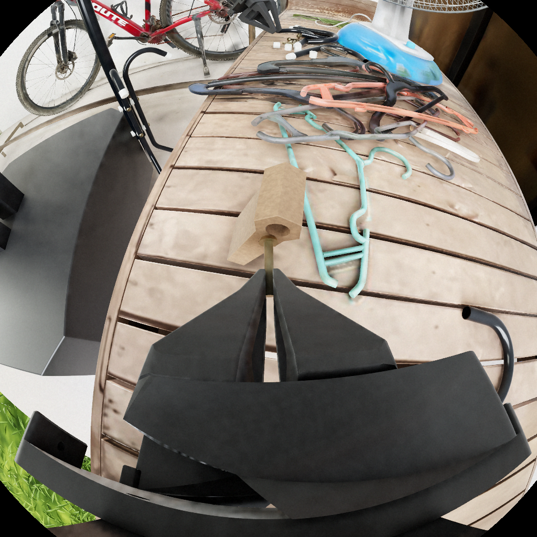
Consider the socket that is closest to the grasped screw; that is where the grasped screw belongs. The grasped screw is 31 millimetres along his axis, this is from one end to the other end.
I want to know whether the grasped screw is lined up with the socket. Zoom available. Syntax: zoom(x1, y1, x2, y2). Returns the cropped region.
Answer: zoom(220, 210, 320, 310)
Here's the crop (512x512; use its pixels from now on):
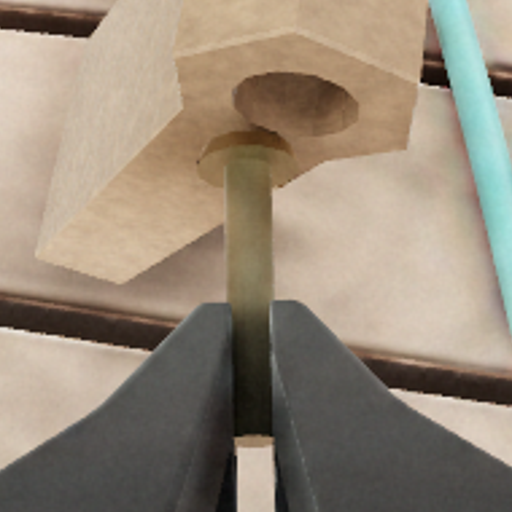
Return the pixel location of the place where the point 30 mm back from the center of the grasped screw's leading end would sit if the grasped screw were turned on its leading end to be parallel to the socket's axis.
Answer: (200, 429)
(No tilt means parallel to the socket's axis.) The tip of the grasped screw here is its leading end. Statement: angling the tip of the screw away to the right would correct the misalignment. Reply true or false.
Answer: true
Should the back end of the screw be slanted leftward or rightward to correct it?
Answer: It should be slanted leftward.
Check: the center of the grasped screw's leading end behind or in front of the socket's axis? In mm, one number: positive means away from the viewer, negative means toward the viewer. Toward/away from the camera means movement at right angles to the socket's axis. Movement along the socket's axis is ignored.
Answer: 8.1
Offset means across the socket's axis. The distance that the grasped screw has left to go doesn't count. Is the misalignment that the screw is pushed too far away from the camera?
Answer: Yes
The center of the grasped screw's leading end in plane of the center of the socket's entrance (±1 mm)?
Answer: yes
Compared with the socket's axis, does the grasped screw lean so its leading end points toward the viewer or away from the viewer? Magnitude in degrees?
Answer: away, 1°
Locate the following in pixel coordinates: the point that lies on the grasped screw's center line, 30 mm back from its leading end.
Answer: (253, 431)
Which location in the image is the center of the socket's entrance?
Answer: (295, 105)
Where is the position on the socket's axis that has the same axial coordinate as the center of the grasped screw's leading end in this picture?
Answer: (294, 111)
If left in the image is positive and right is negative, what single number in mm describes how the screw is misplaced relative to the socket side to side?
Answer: +4.1 mm
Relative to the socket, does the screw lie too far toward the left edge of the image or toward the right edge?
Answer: It lies too far toward the left edge.
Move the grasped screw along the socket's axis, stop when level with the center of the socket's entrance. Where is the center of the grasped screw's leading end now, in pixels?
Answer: (248, 137)
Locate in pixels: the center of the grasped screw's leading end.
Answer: (247, 143)
